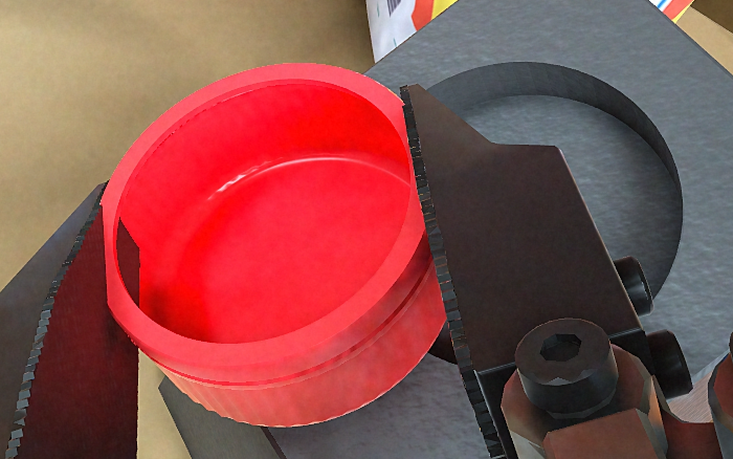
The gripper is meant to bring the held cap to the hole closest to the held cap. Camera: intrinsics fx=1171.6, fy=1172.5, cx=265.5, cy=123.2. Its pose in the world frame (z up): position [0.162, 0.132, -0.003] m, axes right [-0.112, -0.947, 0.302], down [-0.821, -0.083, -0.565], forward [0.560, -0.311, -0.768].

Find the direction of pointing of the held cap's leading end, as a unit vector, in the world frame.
[-0.11, -0.58, -0.81]
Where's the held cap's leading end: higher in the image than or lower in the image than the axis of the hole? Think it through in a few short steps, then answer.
Leading end at [303, 281], hole at [507, 208]
Gap along the axis ≈ 18.5 mm
Pushed straight in, it lands at [346, 323]
Its miss has a component of 96.1 px down in the image
Scale that way ≈ 7.1 px/mm
Offset = 96.1 / 7.1 = 13.5 mm
=> Lower
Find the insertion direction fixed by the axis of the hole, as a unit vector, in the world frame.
[0.09, -0.62, -0.78]
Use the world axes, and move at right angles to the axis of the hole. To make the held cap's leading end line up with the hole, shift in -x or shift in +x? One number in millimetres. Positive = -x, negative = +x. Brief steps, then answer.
Move right ≈ 22.9 mm, along [-0.15, -0.79, 0.60]
Move down in the image ≈ -13.5 mm, along [-0.98, 0.06, -0.16]
x: 22.9 × -0.15 + -13.5 × -0.98 = 9.8 mm
=> -9.8
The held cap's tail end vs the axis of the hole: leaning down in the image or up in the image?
Up
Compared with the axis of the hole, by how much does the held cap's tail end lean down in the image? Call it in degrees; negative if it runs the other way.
-12
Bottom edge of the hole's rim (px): [524, 372]
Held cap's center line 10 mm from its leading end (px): [278, 238]
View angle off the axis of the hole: 23°
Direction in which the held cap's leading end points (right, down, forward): [0.31, 0.60, 0.74]
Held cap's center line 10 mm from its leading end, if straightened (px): [276, 254]
